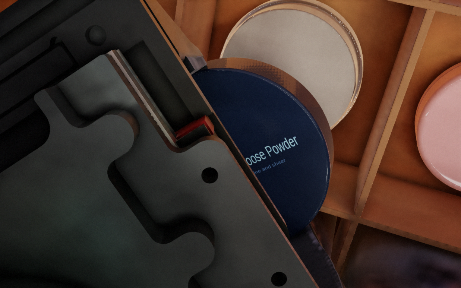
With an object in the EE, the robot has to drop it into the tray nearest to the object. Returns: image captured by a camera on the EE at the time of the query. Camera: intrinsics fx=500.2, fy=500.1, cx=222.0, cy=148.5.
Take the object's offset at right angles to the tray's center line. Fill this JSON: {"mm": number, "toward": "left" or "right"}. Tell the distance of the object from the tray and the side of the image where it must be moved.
{"mm": 8, "toward": "right"}

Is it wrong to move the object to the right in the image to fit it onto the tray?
No

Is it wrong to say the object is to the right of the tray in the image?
Yes

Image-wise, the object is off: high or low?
Low

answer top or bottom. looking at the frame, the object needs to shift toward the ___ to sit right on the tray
top
